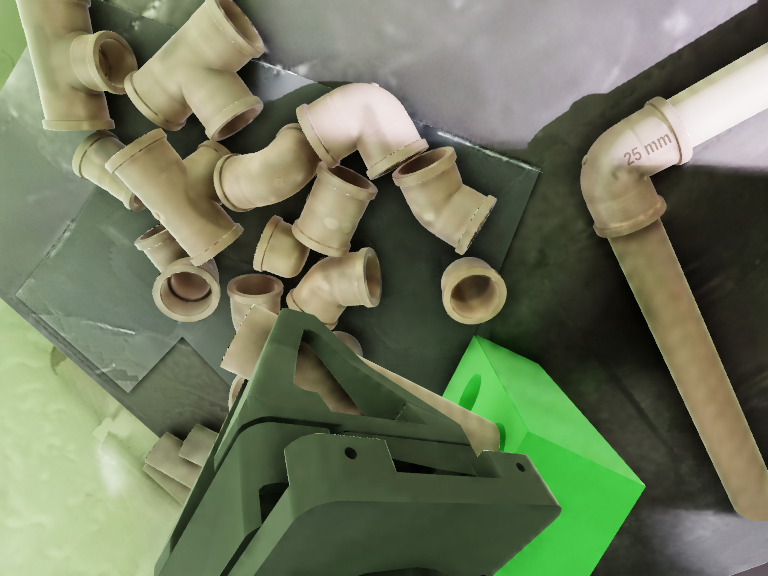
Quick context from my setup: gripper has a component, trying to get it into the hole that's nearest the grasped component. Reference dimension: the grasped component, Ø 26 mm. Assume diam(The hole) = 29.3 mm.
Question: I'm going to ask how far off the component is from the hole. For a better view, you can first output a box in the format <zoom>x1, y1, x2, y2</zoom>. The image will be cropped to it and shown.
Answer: <zoom>280, 266, 590, 576</zoom>
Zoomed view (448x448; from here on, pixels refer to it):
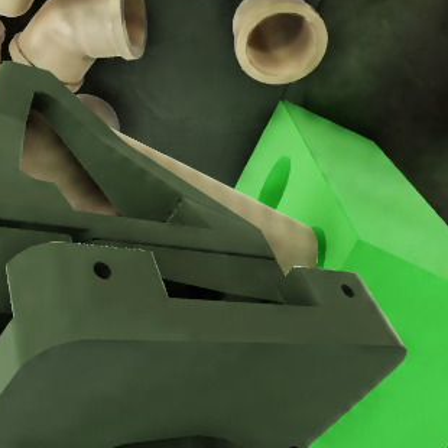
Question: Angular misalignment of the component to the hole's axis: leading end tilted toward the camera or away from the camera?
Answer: away
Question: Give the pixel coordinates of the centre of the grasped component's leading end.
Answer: [290, 269]
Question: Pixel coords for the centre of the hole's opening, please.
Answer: [299, 275]
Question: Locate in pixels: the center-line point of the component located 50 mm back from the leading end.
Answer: [138, 195]
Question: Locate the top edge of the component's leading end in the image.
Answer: [307, 226]
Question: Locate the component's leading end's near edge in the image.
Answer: [313, 279]
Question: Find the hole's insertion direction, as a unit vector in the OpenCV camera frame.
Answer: [0.90, 0.43, 0.01]
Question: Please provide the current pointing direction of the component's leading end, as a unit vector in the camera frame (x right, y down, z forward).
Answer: [0.87, 0.46, 0.17]
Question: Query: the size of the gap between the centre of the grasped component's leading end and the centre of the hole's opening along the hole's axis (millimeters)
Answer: 2.5 mm
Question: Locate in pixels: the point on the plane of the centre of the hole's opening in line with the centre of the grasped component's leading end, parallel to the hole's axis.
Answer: [298, 272]
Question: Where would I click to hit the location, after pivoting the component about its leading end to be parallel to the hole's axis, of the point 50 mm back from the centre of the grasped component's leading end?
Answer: [132, 195]
